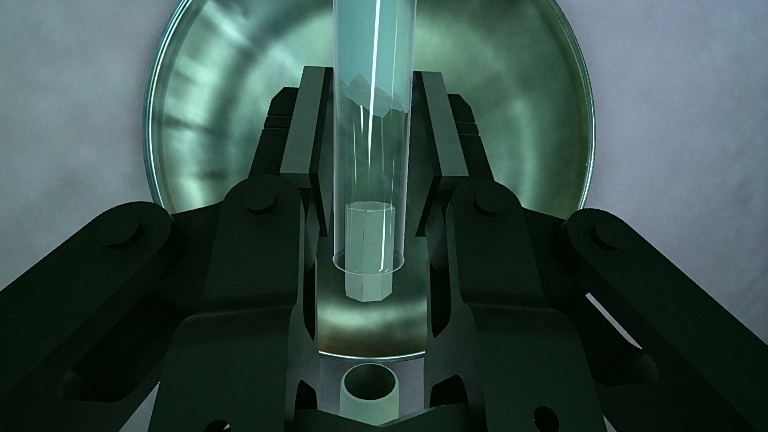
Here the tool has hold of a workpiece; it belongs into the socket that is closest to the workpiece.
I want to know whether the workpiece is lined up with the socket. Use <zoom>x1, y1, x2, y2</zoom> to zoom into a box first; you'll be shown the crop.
<zoom>230, 72, 590, 432</zoom>
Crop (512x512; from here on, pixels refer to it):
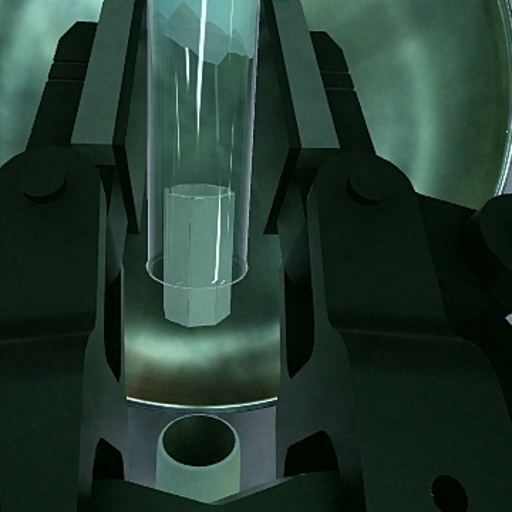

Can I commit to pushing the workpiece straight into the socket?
No. Swing the workpiece's tail end 4° further from the camera, pivoting on its leading end. Move the workpiece 1 mm to the right and 3 mm nearer to the camera. Then push it straight in.

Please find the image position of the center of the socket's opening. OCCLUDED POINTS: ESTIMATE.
[199, 438]

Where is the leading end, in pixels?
[196, 310]

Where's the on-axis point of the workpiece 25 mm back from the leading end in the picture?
[199, 196]

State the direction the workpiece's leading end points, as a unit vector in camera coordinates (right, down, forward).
[-0.03, 0.97, 0.24]

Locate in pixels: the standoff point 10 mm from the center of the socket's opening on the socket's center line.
[200, 397]

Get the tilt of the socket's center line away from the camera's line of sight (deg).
52

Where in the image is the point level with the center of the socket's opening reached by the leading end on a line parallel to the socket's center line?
[193, 430]

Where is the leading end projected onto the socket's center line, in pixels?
[202, 315]

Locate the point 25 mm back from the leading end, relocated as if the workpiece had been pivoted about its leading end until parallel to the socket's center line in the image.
[199, 194]
